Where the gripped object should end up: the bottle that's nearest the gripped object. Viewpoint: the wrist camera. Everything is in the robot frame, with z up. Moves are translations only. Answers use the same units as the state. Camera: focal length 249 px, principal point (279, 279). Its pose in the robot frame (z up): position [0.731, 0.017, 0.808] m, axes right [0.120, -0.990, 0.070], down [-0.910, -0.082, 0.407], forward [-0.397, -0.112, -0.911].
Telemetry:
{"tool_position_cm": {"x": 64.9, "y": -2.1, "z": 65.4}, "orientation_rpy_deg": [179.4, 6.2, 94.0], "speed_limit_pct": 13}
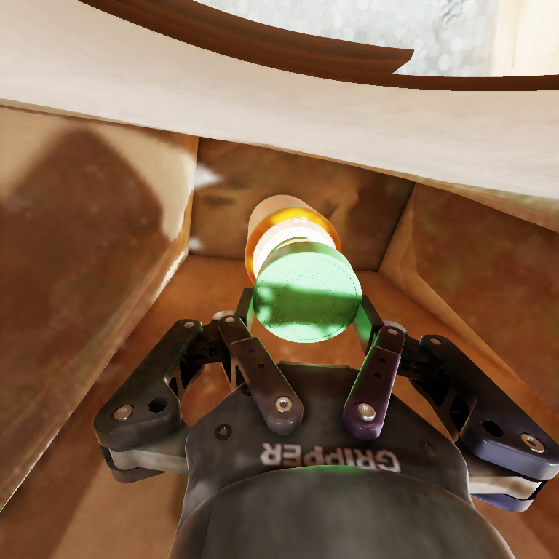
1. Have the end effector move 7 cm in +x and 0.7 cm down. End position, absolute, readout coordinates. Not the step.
{"x": 71.9, "y": -2.1, "z": 64.7}
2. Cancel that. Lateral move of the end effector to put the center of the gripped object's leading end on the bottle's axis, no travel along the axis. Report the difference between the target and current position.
{"x": 0.1, "y": 0.0, "z": 0.0}
